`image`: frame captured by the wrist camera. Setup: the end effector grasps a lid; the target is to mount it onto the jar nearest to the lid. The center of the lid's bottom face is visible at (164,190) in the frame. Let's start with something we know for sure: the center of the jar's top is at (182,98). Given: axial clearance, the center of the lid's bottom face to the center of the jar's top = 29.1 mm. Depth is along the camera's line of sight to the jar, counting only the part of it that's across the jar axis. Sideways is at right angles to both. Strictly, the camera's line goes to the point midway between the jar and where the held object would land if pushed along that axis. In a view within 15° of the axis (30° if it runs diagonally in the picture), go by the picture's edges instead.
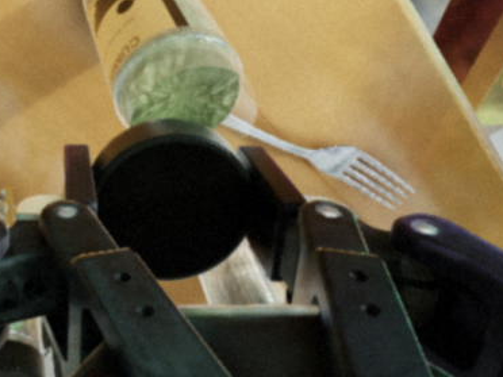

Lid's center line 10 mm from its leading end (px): (170,208)
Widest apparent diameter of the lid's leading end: 158 px
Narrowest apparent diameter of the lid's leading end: 138 px
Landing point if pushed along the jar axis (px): (142,127)
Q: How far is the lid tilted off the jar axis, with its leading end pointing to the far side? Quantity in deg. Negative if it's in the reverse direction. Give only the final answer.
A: 18.2
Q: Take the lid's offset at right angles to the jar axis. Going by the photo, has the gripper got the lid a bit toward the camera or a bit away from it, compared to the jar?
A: A bit away from the camera, 5.0 mm.
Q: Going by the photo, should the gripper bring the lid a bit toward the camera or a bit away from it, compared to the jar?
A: A bit toward the camera, 5.0 mm.
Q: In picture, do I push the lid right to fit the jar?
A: Yes
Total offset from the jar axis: 16.3 mm
